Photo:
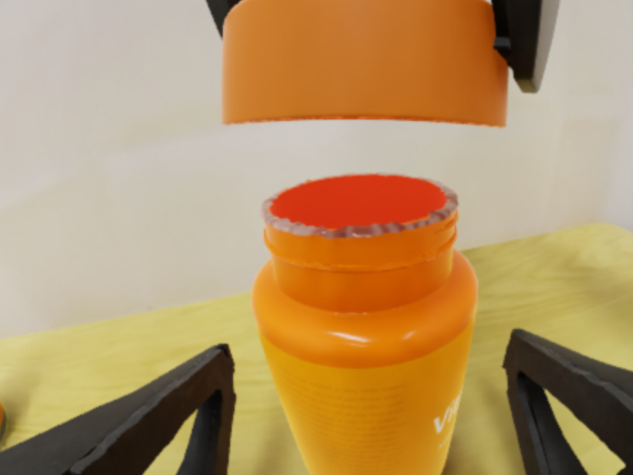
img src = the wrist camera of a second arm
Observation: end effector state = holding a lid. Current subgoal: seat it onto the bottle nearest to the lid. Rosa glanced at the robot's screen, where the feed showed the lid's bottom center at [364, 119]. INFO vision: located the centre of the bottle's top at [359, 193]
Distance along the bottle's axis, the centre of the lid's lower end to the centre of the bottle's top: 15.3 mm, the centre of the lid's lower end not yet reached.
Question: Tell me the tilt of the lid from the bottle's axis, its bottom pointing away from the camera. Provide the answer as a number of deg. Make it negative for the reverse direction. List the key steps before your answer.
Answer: If it were straight, the lid would be seen about 86° from end-on
It's seen about 90° from end-on
Its top leans 90 - 86 = 4° further from the camera, so its bottom points nearer to the camera
Final answer: -4
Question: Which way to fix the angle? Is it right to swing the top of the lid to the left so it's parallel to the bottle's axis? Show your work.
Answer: Bottom at [364, 119]
10 mm back along its center line: [365, 66]
If it were straight, that would be at [361, 65]
The difference has a component of 3.4 px to the right
At about 5.63 px/mm, that's 3.4 / 5.63 = 0.6 mm
Its top leans asin(0.6 / 10) = 3° that way, so its bottom points to the left
Final answer: yes
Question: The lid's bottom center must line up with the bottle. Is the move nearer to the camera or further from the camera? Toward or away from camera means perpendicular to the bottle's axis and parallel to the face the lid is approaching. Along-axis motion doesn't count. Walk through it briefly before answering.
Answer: Bottom at [364, 119], bottle at [359, 193]
Gap along the axis ≈ 15.3 mm
Pushed straight on, it lands at [367, 197]
Its miss has a component of 4.6 px nearer to the camera
Scale that way ≈ 1.45 px/mm
Offset = 4.6 / 1.45 = 3.2 mm
Final answer: further
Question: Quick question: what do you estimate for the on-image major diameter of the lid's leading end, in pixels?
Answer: 284 px
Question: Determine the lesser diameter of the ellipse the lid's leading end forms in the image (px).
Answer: 10 px
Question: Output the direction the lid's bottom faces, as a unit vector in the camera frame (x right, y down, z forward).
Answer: [-0.02, 0.91, 0.41]
